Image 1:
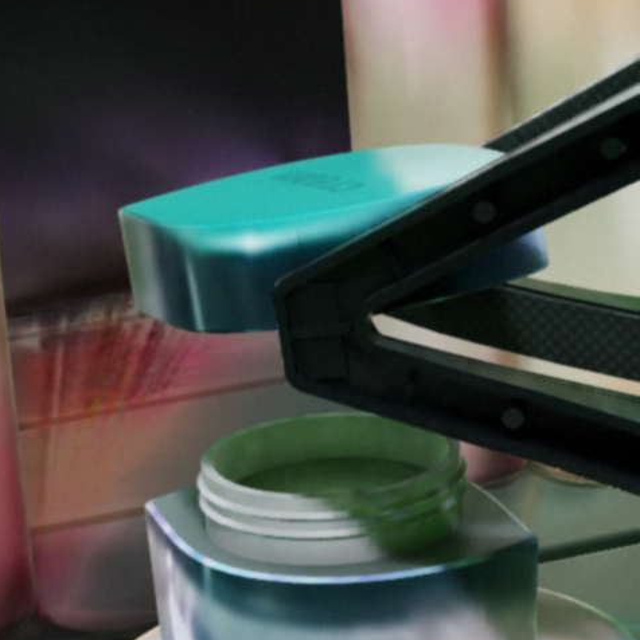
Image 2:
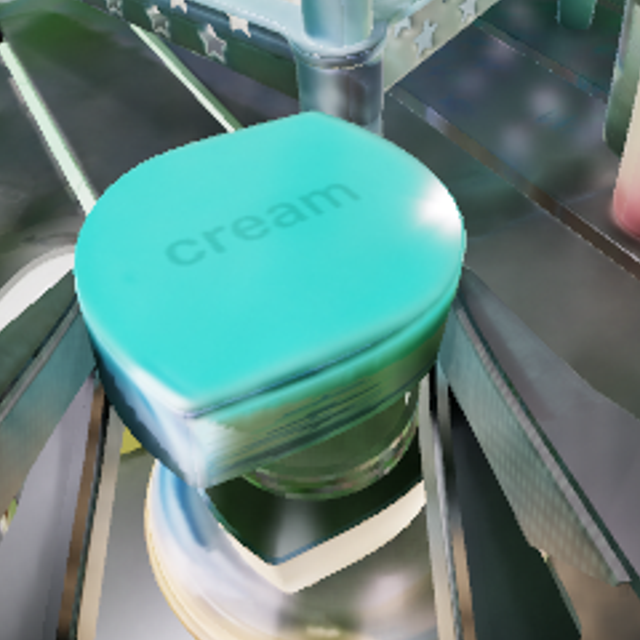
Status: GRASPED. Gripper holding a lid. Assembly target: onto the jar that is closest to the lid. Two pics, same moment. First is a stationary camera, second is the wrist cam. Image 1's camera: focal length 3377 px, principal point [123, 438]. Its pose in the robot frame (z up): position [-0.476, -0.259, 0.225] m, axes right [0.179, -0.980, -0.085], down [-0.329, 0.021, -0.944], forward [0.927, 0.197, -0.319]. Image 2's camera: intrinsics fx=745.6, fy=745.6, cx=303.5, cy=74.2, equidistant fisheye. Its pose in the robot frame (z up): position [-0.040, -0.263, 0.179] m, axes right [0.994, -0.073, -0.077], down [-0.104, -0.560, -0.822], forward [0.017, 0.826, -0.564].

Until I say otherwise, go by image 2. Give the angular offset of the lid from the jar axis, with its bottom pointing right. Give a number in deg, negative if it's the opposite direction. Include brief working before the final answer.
Bottom at [270, 306]
10 mm back along its center line: [269, 251]
If it were straight, that would be at [262, 259]
The difference has a component of 8.1 px right
At about 7.81 px/mm, that's 8.1 / 7.81 = 1.0 mm
Its upper end leans asin(1.0 / 10) = 6° that way, so its bottom points left
Answer: -6
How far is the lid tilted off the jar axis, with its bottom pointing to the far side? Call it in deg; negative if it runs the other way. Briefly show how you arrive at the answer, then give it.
Bottom at [270, 306]
10 mm back along its center line: [269, 251]
If it were straight, that would be at [262, 259]
The difference has a component of 6.9 px to the far side
At about 5.74 px/mm, that's 6.9 / 5.74 = 1.2 mm
Its upper end leans asin(1.2 / 10) = 7° that way, so its bottom points to the near side
Answer: -7
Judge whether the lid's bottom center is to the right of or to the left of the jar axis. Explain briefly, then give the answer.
Bottom at [270, 306], jar at [310, 380]
Gap along the axis ≈ 24.6 mm
Pushed straight on, it lands at [287, 397]
Its miss has a component of 25.6 px left
Scale that way ≈ 6.17 px/mm
Offset = 25.6 / 6.17 = 4.1 mm
Answer: left
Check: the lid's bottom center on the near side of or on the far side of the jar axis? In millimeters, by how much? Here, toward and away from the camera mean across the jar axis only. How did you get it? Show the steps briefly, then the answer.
Image 2: bottom at [270, 306], jar at [310, 380]
Image 1: bottom at [336, 289], jar at [330, 453]
Let g be the gap along the axis, d the offset away from image 2's camera, and s the offset to the right in image 2
s ≈ -4.1 mm
In image 2 it looks 10.8 mm out along the axis: 0.53 g + 0.85 d + 0.03 s = 10.8
In image 1 it looks 21.8 mm out along the axis: 0.94 g + 0.03 d + 0.33 s = 21.8
Solving: g = 24.7 mm, d = -2.6 mm
Answer: 2.6 mm to the near side
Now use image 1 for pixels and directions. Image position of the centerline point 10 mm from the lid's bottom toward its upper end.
[322, 216]
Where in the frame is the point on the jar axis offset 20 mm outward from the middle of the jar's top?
[320, 314]
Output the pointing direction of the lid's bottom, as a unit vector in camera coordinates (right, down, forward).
[0.19, 0.96, 0.20]
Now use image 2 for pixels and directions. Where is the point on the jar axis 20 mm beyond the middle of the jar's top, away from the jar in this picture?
[301, 307]
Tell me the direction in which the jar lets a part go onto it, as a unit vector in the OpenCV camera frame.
[0.08, 0.82, 0.56]
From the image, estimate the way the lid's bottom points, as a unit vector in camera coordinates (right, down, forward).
[-0.01, 0.89, 0.45]
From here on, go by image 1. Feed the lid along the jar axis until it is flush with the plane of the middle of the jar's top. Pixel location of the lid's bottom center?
[347, 462]
